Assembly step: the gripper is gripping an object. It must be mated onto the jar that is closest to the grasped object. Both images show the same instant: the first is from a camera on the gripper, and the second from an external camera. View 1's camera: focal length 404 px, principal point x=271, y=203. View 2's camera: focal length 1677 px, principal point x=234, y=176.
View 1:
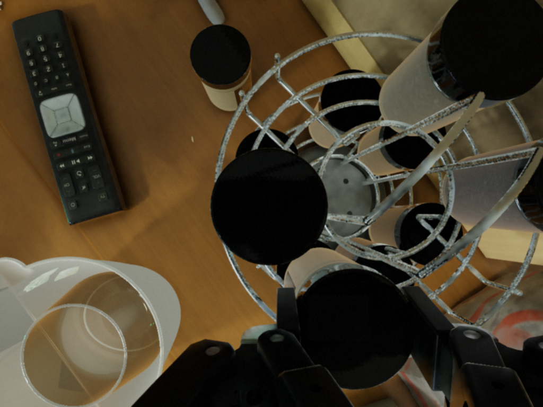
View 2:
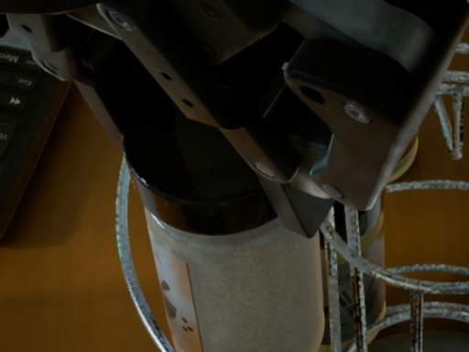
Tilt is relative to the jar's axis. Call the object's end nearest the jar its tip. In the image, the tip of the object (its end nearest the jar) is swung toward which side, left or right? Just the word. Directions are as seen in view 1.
right
